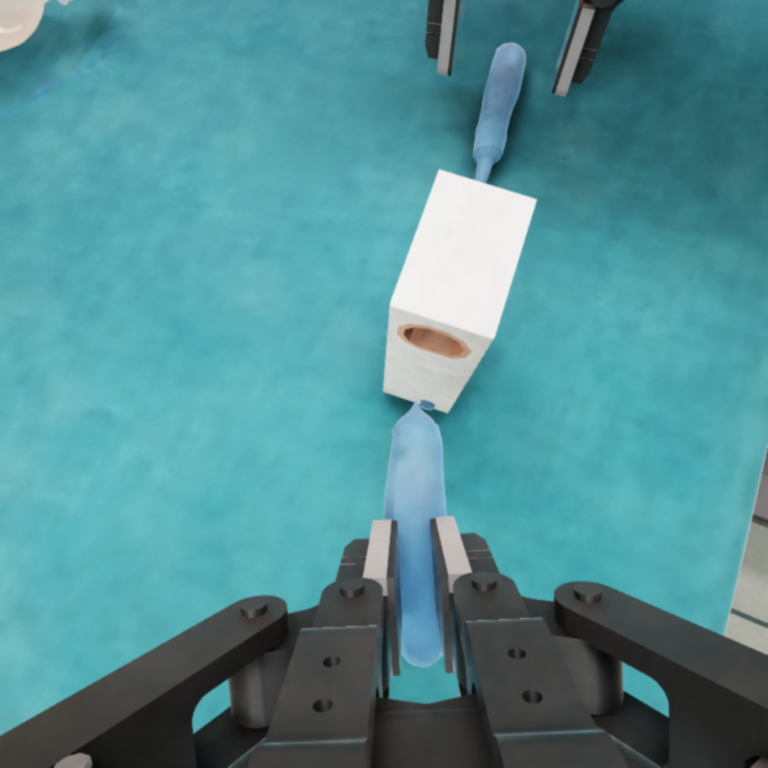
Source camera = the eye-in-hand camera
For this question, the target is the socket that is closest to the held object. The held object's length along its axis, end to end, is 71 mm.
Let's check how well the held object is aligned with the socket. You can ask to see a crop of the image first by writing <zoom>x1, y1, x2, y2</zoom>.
<zoom>150, 270, 510, 630</zoom>
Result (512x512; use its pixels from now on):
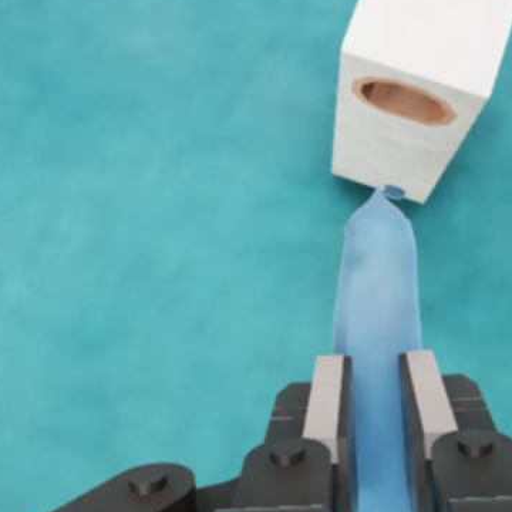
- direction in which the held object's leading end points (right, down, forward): [0.03, -0.96, 0.26]
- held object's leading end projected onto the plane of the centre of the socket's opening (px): (401, 114)
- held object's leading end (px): (378, 183)
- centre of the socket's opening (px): (403, 102)
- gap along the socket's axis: 15.8 mm
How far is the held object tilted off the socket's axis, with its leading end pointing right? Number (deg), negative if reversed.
-17
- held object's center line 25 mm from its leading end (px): (376, 307)
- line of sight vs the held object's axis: 76 degrees
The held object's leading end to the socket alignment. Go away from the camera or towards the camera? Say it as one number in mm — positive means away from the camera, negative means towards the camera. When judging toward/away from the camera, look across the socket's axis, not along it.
-7.2
